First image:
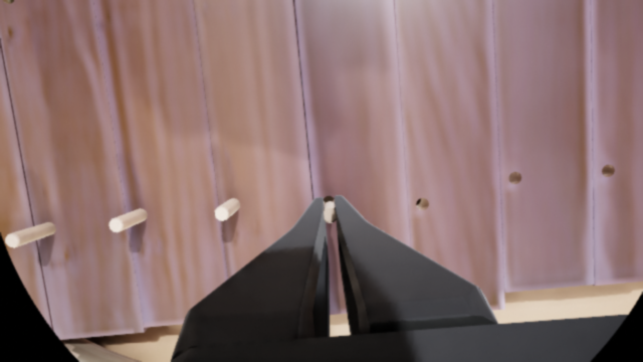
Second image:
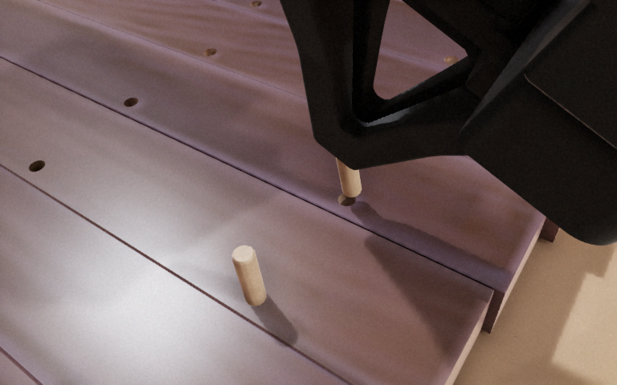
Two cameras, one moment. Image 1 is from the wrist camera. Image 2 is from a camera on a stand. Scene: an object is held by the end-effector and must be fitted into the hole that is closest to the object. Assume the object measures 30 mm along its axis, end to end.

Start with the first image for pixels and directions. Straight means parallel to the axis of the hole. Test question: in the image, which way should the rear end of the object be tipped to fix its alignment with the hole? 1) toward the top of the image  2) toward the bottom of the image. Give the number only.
2
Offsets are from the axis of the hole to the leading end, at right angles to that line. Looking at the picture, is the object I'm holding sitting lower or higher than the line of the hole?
lower
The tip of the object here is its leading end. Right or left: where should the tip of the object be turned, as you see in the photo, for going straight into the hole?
left
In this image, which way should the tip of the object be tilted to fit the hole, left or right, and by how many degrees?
Left, 2 degrees
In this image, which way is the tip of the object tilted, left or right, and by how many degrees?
Right, 2 degrees
